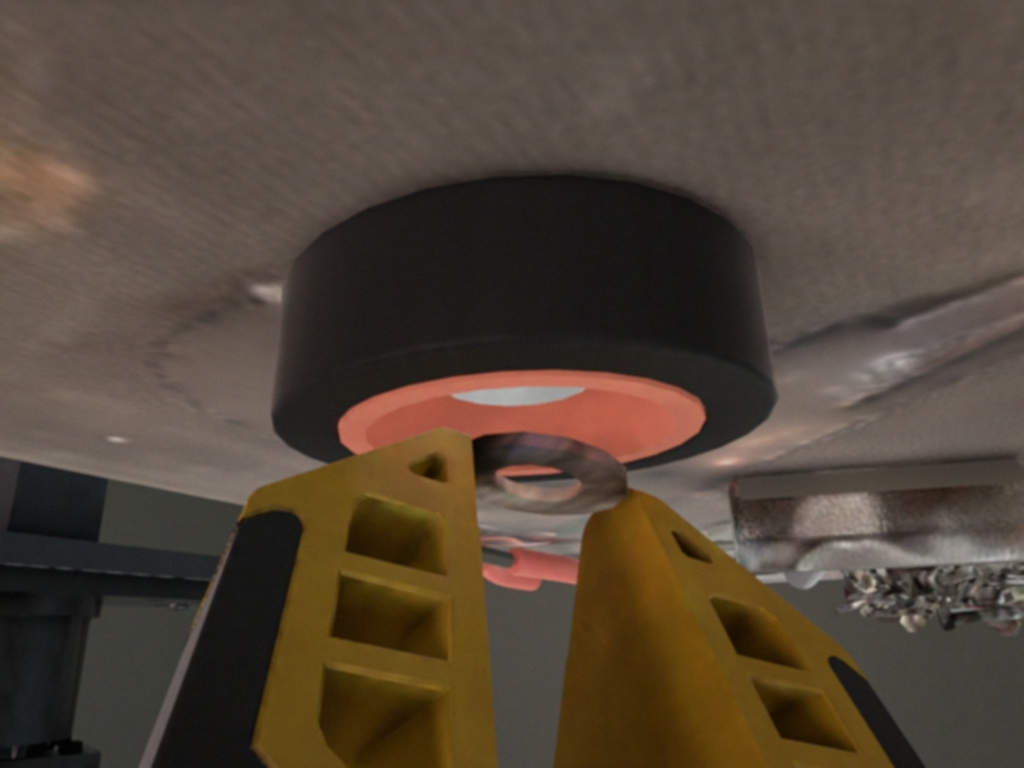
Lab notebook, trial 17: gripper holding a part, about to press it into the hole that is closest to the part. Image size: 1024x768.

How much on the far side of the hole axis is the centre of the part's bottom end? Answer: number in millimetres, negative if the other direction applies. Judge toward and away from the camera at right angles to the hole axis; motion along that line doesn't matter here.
+5
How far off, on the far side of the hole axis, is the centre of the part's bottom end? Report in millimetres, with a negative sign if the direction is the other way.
+5
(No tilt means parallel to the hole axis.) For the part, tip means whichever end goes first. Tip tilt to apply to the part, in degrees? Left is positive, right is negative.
+8°
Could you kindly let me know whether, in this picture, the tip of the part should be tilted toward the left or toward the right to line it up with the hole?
The tip should be tilted toward the left.
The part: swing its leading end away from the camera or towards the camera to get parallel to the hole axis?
towards
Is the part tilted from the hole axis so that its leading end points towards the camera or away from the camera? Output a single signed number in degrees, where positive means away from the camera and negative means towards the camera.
+11
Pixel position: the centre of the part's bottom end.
(539, 471)
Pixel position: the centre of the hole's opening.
(517, 436)
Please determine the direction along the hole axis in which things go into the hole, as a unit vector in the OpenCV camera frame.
[-0.02, -0.94, 0.33]
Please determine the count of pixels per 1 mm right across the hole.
6.9
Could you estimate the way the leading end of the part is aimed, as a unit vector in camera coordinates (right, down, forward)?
[0.13, -0.86, 0.49]
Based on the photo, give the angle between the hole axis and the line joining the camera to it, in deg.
75°
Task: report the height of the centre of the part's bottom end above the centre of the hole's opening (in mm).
4 mm
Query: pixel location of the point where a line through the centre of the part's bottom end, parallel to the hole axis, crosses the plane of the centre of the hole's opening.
(538, 444)
